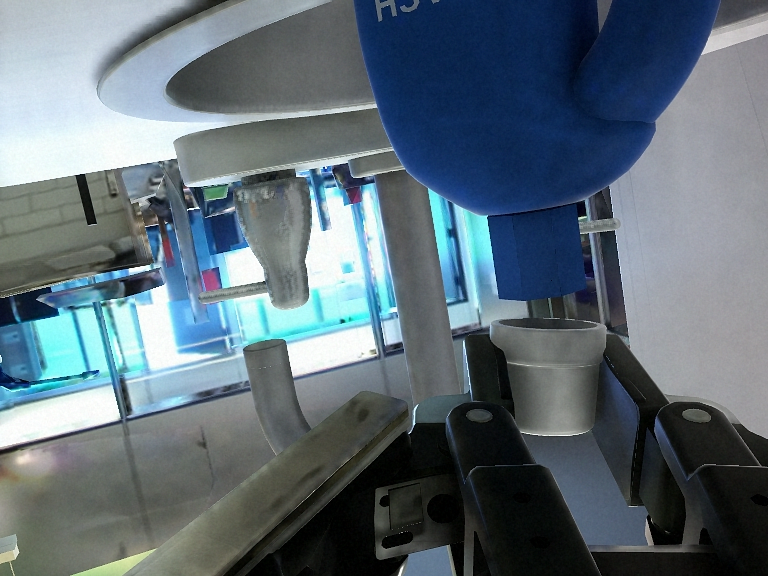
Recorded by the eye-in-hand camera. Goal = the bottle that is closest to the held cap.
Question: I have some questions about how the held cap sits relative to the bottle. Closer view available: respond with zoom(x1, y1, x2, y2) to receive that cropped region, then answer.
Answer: zoom(410, 220, 660, 470)
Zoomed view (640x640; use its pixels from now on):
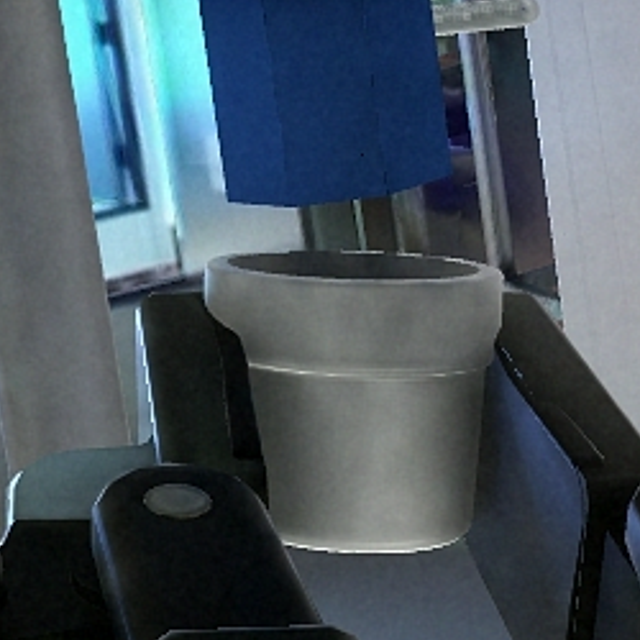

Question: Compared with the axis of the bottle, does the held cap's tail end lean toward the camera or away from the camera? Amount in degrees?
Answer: toward, 7°

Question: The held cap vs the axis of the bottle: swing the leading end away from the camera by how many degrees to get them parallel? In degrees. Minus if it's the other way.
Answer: -7

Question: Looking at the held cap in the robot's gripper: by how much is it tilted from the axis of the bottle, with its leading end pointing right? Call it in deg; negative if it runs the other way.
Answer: +9

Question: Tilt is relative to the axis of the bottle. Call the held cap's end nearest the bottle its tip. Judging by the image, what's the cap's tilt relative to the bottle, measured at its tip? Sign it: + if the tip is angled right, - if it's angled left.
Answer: 9°

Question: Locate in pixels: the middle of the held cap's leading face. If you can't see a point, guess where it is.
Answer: [351, 264]

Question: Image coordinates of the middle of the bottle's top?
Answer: [338, 180]

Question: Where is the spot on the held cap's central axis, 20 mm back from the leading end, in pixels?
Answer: [346, 490]

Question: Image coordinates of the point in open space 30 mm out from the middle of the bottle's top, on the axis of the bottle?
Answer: [386, 508]

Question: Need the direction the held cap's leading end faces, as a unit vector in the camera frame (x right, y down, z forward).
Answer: [0.01, -1.00, -0.06]

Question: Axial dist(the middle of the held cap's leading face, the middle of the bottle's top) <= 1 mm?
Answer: no

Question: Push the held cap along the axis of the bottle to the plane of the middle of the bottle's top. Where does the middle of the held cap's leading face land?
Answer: [339, 181]
